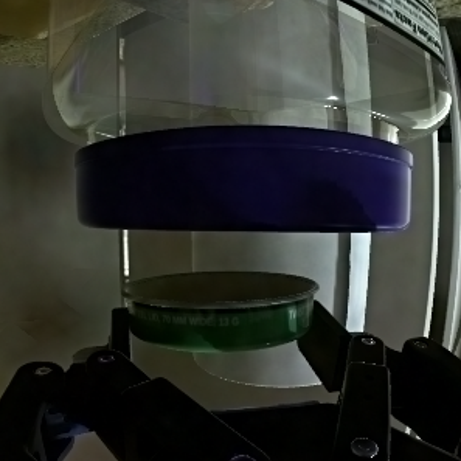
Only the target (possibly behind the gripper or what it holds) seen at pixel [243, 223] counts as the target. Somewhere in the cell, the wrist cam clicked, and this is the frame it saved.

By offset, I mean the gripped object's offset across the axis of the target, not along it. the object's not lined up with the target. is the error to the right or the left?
to the left
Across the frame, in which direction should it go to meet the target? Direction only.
right
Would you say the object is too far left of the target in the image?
Yes
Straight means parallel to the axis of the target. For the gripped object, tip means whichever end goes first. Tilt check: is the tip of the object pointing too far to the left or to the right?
left
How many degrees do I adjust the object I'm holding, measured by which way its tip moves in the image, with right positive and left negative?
1.8°
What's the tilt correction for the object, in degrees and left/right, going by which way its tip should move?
1.8° right
